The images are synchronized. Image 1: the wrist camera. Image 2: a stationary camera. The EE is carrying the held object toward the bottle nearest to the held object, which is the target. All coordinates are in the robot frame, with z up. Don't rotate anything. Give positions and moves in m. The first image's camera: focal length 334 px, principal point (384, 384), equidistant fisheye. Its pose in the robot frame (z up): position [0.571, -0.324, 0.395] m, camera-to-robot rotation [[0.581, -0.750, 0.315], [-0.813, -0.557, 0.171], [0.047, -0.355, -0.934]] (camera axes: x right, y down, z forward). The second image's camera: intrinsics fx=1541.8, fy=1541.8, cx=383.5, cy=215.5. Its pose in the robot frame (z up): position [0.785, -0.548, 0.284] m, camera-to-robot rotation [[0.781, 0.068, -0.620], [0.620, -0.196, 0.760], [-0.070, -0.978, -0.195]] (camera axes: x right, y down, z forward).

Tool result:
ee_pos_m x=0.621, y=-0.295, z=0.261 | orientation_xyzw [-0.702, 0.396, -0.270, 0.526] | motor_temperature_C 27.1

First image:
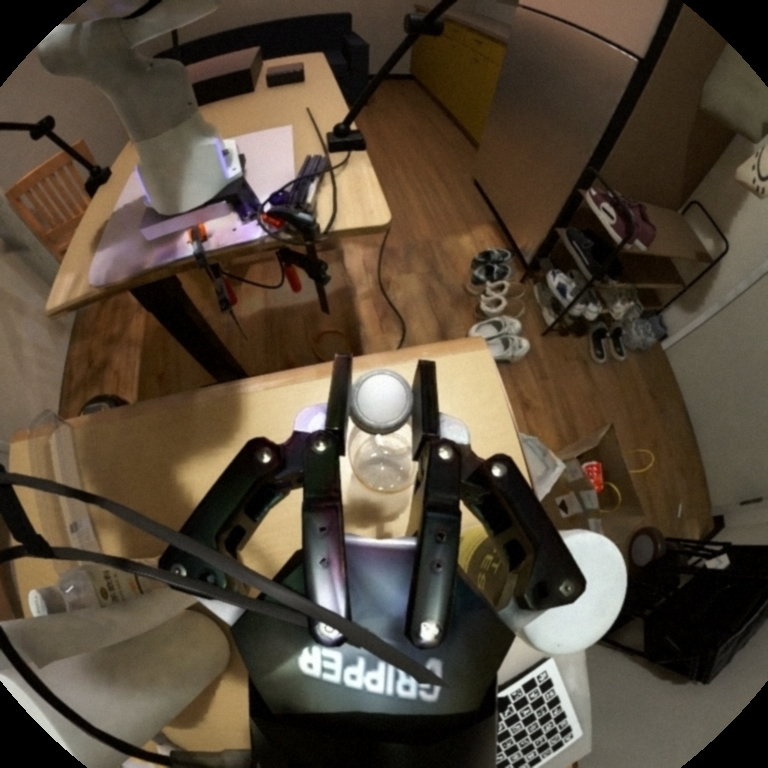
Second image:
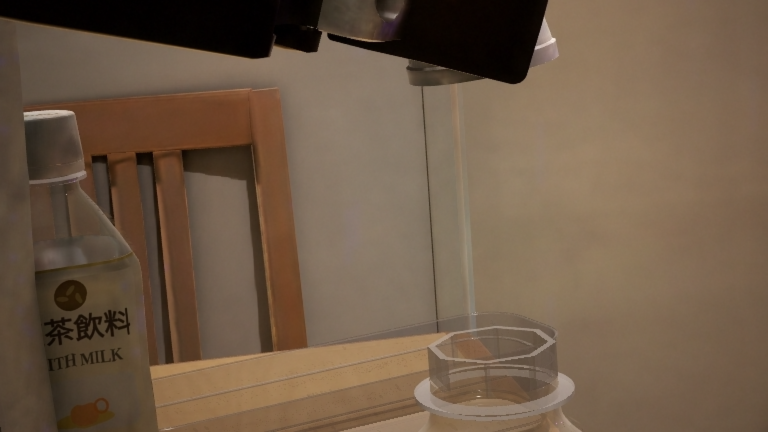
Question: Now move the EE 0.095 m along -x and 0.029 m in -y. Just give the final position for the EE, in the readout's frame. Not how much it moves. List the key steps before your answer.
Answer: Now at x=0.621, y=-0.295, z=0.261
Move by x=-0.095, y=-0.029, z=0.000
x: 0.621 - 0.095 = 0.526
y: -0.295 - 0.029 = -0.324
z: 0.261 + 0.000 = 0.261
=> x=0.526, y=-0.324, z=0.261
